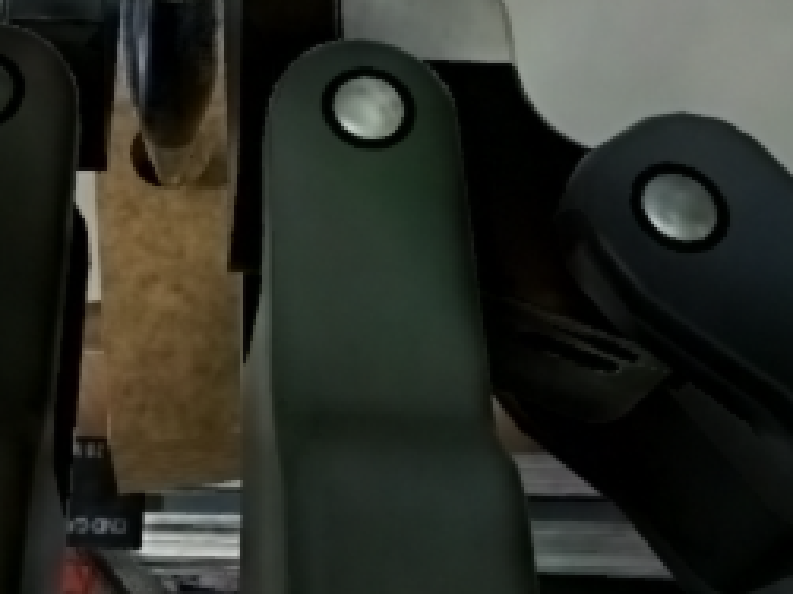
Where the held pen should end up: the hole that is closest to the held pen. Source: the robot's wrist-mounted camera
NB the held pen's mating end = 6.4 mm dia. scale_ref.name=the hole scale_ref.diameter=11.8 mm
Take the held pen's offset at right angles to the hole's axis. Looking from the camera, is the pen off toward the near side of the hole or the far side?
Near side
